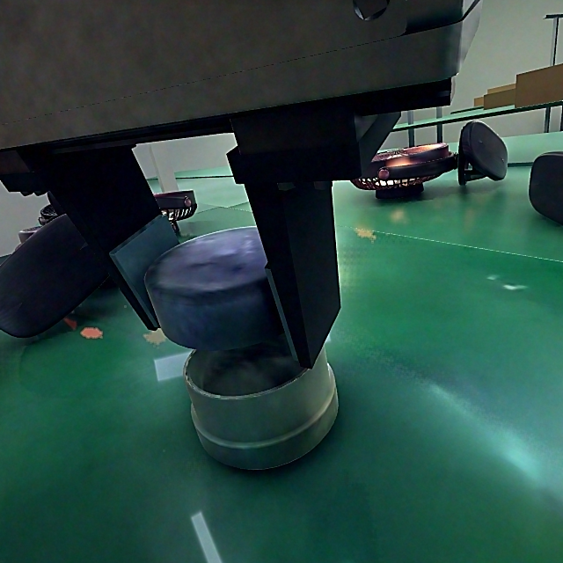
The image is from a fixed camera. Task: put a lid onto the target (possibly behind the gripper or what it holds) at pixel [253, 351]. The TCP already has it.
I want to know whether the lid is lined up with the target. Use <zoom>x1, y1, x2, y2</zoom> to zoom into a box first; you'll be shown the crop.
<zoom>80, 200, 380, 500</zoom>
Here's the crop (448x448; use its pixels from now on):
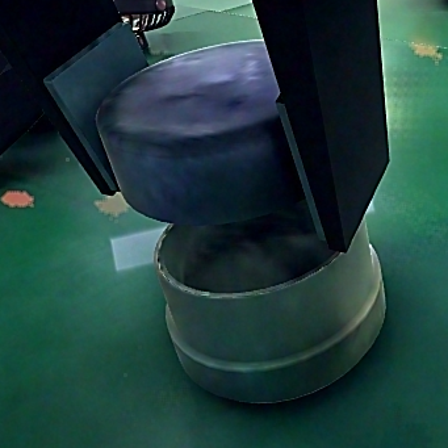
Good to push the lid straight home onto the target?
No. Swing the lid's top 6 degrees away from the camera, pivoting on its lower end. Move the lid 4.0 mm towards the camera. Then guide it straight on.
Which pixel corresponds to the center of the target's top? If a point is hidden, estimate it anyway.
(258, 226)
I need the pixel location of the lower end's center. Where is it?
(237, 150)
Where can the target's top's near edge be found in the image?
(276, 293)
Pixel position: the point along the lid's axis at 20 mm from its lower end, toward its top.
(221, 81)
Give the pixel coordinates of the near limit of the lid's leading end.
(254, 218)
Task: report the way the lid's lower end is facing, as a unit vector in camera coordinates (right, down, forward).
[0.14, 0.88, 0.46]
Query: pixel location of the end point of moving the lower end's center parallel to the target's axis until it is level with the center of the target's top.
(255, 219)
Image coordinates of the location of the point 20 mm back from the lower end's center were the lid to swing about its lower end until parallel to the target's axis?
(219, 79)
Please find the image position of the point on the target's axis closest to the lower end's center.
(240, 155)
